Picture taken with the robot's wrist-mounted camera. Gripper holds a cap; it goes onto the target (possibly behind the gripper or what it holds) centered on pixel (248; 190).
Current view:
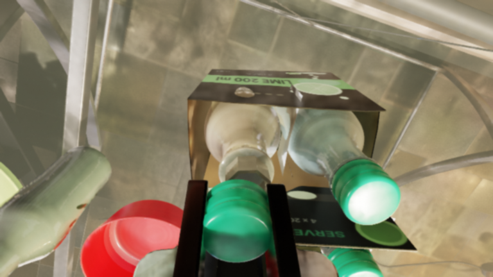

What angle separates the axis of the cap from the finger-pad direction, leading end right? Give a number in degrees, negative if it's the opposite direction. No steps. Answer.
0

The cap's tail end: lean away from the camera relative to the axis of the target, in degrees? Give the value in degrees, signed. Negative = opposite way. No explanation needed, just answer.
5

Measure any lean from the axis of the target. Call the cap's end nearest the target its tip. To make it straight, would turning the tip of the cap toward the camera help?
No
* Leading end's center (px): (236, 205)
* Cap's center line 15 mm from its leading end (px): (237, 235)
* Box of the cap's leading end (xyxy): [203, 178, 269, 230]
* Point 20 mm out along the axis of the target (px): (251, 221)
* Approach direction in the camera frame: [-0.05, -0.38, 0.92]
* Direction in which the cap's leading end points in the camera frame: [-0.04, -0.46, 0.89]
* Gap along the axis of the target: 10.2 mm
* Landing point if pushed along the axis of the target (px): (236, 191)
